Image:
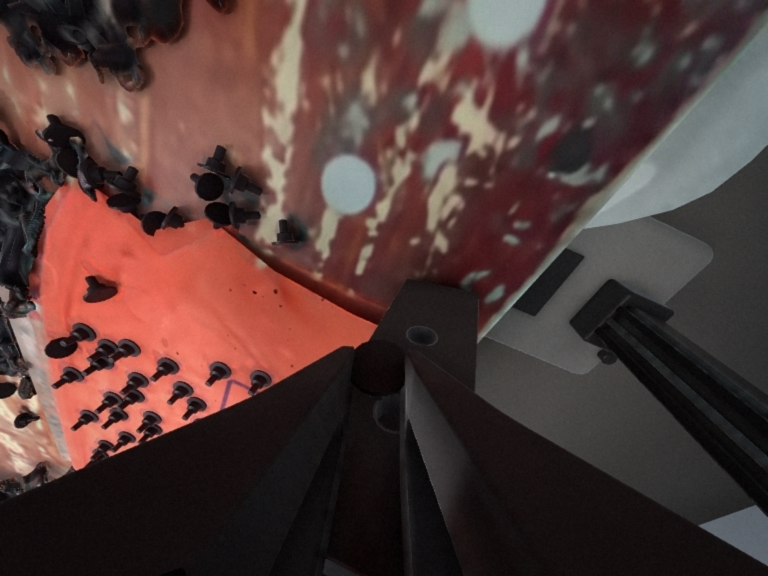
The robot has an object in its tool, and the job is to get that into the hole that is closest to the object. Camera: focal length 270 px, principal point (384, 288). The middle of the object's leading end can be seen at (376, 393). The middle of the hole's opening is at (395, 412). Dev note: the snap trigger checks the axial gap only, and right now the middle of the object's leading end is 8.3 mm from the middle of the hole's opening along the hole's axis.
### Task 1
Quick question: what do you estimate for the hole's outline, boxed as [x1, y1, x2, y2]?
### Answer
[375, 395, 416, 431]
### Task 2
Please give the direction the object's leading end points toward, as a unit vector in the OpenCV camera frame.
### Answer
[-0.07, 0.77, 0.64]
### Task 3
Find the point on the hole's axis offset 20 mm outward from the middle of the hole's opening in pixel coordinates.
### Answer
(402, 356)
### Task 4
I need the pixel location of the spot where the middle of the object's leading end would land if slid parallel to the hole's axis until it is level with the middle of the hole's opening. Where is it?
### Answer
(374, 415)
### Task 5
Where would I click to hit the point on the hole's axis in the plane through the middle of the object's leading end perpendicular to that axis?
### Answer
(398, 390)
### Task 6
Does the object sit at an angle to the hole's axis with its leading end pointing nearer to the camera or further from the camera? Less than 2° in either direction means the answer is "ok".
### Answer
Further
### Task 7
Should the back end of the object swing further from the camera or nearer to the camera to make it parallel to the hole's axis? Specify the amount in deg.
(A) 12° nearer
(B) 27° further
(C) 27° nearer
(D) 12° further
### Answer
D
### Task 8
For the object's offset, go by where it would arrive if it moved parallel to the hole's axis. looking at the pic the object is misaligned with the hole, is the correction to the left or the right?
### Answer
to the right
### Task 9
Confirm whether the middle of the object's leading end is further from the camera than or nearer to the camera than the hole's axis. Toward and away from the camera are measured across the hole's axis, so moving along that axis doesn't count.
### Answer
Nearer
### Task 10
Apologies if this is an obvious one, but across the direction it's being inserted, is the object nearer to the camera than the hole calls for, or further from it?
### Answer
nearer
